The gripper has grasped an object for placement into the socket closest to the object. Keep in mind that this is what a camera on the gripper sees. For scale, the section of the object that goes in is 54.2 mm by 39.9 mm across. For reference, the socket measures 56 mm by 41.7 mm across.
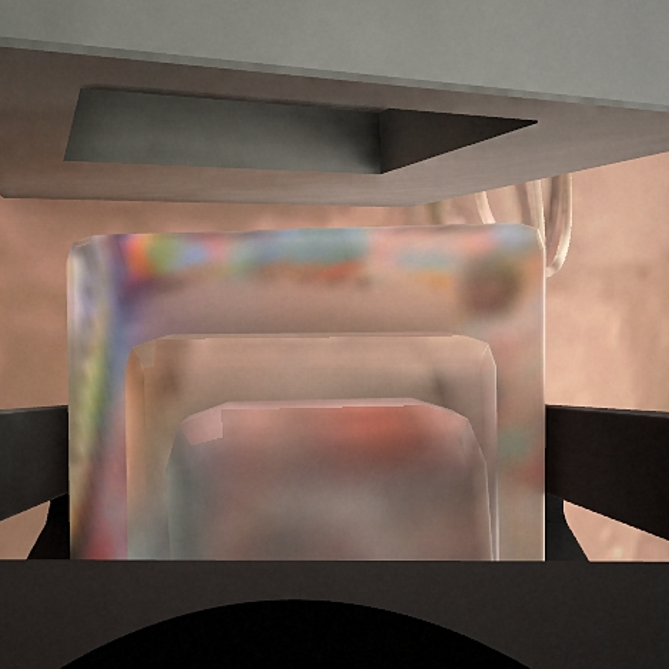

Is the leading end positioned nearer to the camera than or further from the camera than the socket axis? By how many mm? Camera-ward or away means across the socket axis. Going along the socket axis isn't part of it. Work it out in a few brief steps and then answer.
Leading end at [301, 243], socket at [278, 143]
Gap along the axis ≈ 14.1 mm
Pushed straight in, it lands at [299, 142]
Its miss has a component of 0.1 px nearer to the camera
Scale that way ≈ 1.51 px/mm
Offset = 0.1 / 1.51 = 0.1 mm
=> nearer, 0.1 mm
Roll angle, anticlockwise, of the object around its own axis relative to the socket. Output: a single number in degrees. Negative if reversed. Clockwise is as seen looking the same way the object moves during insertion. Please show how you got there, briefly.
Across its leading end, its midline runs from [115, 249] to [489, 236]
Matched to the socket, that would run from [109, 242] to [458, 243]
So it's rolled about 22° anticlockwise
=> +22
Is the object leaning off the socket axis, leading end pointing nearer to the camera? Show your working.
If it were straight, the object would be seen about 87° from end-on
It's seen about 85° from end-on
Its tail end leans 87 - 85 = 2° nearer to the camera, so its leading end points further from the camera
=> no
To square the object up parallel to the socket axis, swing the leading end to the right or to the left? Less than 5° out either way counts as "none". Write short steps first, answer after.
Leading end at [301, 243]
30 mm back along its center line: [308, 454]
If it were straight, that would be at [305, 453]
The difference has a component of 2.6 px to the right
At about 7.01 px/mm, that's 2.6 / 7.01 = 0.4 mm
Its tail end leans asin(0.4 / 30) = 1° that way, so its leading end points to the left
=> none
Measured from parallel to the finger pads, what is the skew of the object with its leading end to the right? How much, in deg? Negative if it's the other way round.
-2
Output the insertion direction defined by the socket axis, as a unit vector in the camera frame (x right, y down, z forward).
[-0.02, -1.00, -0.04]
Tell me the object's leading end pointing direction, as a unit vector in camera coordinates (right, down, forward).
[-0.03, -1.00, -0.01]
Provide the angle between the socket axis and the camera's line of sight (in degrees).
78°
